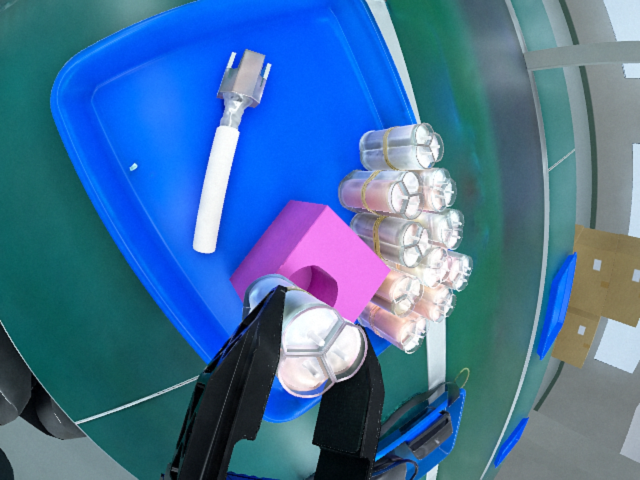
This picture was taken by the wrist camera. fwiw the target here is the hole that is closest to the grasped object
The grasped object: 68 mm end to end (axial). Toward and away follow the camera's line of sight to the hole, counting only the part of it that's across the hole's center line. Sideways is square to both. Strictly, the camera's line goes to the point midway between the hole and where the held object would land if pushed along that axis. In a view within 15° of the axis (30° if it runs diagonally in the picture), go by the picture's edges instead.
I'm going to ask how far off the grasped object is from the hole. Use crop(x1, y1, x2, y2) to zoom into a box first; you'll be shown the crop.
crop(130, 200, 360, 430)
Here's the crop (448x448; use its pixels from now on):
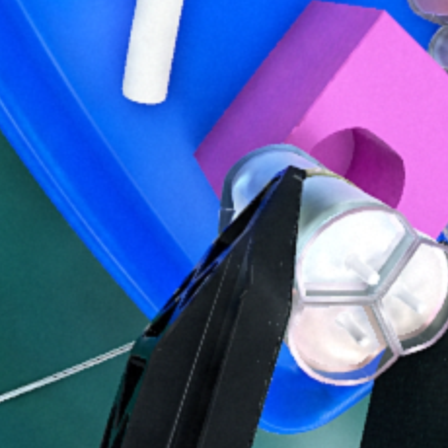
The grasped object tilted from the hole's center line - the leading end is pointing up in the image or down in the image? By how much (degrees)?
3 degrees down
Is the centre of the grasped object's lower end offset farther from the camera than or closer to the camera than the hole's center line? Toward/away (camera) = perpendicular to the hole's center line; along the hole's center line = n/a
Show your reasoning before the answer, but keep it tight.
Leading end at (281, 212), hole at (351, 187)
Gap along the axis ≈ 9.4 mm
Pushed straight in, it lands at (271, 199)
Its miss has a component of 49.4 px closer to the camera
Scale that way ≈ 2.83 px/mm
Offset = 49.4 / 2.83 = 17.5 mm
Answer: Closer
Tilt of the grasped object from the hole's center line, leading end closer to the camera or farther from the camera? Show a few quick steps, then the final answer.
Leading end at (281, 212)
50 mm back along its center line: (346, 274)
If it were straight, that would be at (363, 306)
The difference has a component of 31.8 px closer to the camera
At about 3.75 px/mm, that's 31.8 / 3.75 = 8.5 mm
Its back end leans asin(8.5 / 50) = 10° that way, so its leading end points farther from the camera
Answer: Farther
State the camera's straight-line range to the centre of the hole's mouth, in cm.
17.2 cm
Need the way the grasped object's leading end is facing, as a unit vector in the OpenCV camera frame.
[-0.40, -0.02, 0.92]
